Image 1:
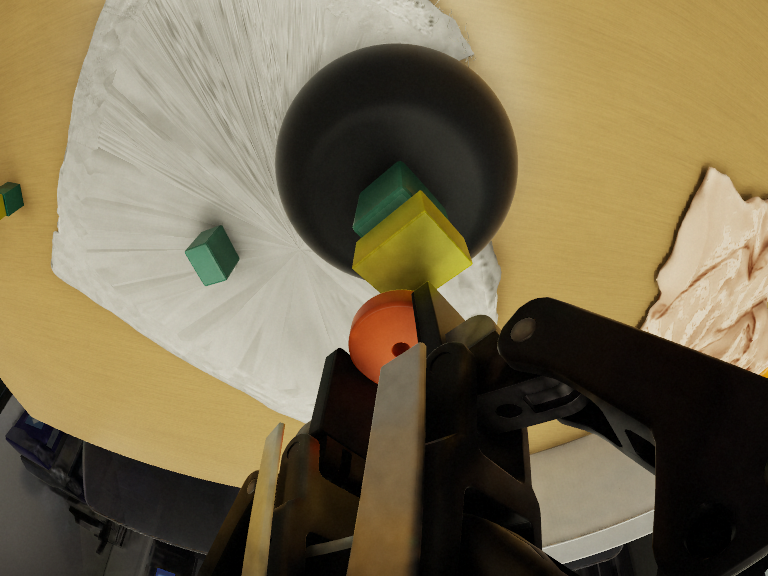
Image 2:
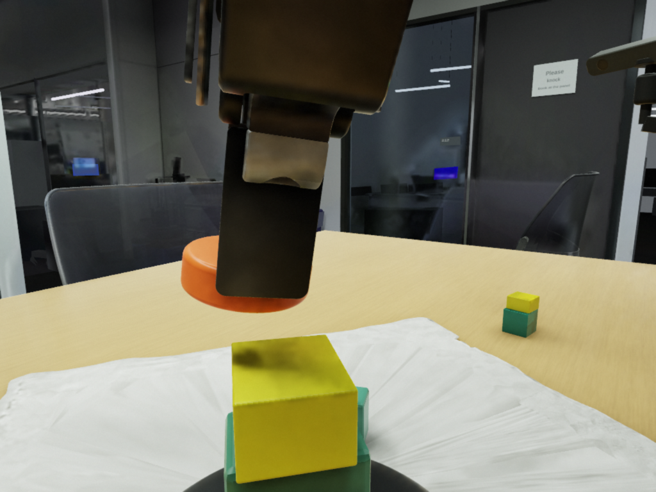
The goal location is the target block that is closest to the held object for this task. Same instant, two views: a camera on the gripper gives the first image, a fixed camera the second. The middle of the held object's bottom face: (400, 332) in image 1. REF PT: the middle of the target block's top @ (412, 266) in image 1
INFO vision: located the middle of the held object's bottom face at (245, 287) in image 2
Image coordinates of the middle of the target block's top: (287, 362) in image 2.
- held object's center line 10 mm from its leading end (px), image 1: (401, 348)
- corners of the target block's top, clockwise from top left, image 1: (350, 268), (425, 209), (474, 264), (402, 313)
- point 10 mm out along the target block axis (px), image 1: (414, 282)
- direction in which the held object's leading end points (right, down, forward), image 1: [0.03, -0.44, 0.90]
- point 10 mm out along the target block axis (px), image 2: (286, 327)
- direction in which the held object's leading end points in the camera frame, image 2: [-0.16, 0.95, 0.27]
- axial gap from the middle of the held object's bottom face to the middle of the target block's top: 17.4 mm
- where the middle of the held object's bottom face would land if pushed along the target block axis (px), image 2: (248, 344)
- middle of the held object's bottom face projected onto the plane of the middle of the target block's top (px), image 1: (400, 302)
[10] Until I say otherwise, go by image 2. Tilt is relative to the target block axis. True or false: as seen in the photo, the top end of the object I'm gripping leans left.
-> False
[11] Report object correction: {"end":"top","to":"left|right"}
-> {"end":"top","to":"left"}
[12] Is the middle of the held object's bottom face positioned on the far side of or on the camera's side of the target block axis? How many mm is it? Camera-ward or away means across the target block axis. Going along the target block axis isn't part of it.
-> far side, 14.0 mm
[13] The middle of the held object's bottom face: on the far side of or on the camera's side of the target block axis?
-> far side
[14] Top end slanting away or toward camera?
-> toward
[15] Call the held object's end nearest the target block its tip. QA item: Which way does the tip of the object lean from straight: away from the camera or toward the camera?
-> The tip leans 6° away from the camera.
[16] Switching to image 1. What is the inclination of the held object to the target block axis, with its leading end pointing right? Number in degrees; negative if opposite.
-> 0
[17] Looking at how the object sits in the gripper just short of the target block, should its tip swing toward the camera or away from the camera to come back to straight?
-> Its tip should swing 10° toward the camera.
